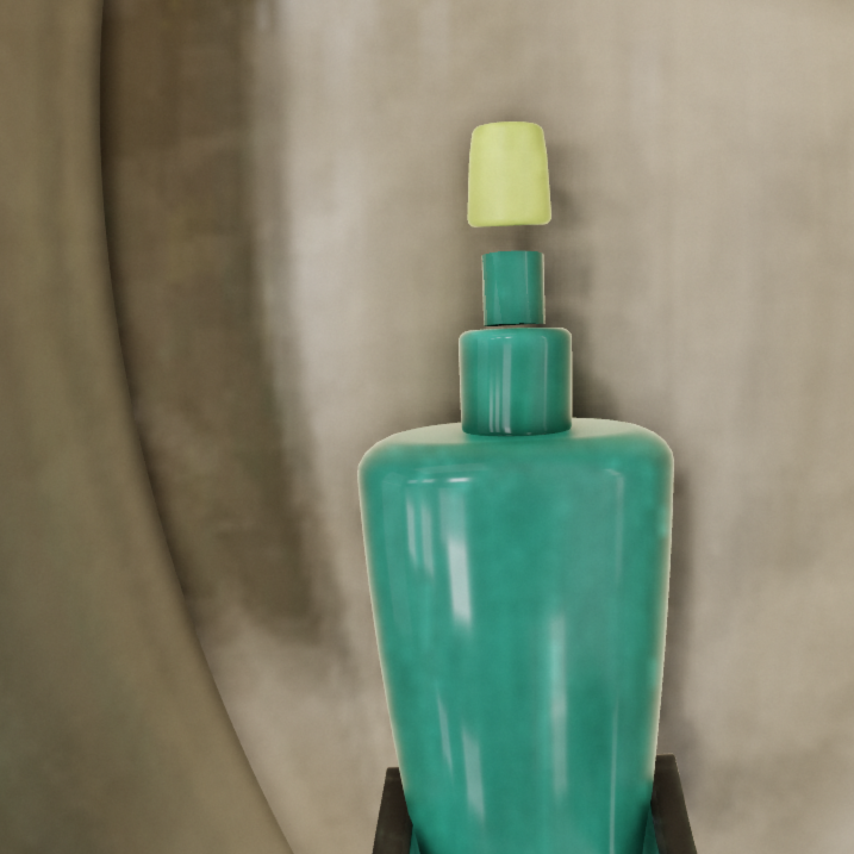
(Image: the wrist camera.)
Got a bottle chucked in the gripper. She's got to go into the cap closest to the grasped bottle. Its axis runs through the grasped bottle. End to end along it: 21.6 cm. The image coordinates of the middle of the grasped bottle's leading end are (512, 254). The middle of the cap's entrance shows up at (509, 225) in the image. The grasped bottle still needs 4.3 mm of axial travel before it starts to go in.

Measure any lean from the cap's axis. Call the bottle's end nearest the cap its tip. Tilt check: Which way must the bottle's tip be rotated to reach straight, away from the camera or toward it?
The tip must be rotated 11° toward the camera.

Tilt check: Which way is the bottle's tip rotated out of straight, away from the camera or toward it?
The tip is rotated 11° away from the camera.
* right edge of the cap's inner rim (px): (544, 224)
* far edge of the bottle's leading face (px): (512, 258)
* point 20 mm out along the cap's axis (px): (513, 357)
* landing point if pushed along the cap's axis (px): (511, 225)
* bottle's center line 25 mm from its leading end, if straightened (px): (517, 419)
